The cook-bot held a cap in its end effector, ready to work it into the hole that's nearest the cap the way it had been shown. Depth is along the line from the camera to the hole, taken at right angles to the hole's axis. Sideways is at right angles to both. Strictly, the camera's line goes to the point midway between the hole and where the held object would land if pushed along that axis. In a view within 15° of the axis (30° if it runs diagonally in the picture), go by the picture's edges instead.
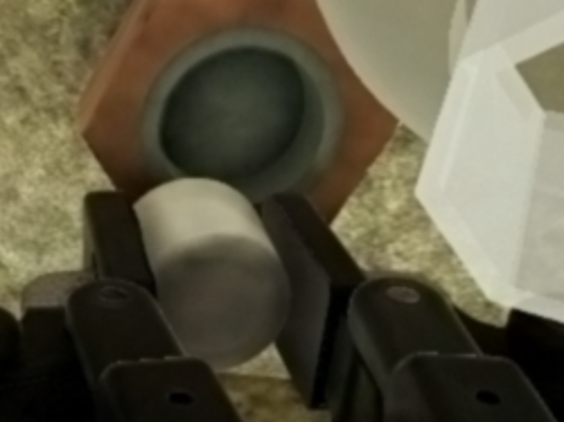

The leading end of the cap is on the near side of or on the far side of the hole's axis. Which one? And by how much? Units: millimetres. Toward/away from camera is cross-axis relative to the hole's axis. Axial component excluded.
12.4 mm to the far side
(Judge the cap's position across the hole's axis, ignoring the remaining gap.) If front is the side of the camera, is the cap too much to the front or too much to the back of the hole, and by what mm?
Too much to the back, 12.4 mm.
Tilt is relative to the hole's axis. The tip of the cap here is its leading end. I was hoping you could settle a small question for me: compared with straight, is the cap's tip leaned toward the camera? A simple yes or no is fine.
Yes
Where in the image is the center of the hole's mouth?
(241, 128)
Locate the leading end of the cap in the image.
(188, 245)
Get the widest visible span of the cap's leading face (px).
148
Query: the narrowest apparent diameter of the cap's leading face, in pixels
129
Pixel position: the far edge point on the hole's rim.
(273, 197)
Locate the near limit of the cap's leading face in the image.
(157, 185)
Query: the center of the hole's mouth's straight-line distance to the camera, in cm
18.1 cm
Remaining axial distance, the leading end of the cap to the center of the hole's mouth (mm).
9.0 mm
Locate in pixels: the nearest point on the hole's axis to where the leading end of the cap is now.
(250, 142)
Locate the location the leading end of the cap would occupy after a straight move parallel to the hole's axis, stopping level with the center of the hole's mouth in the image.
(182, 227)
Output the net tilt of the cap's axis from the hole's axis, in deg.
4
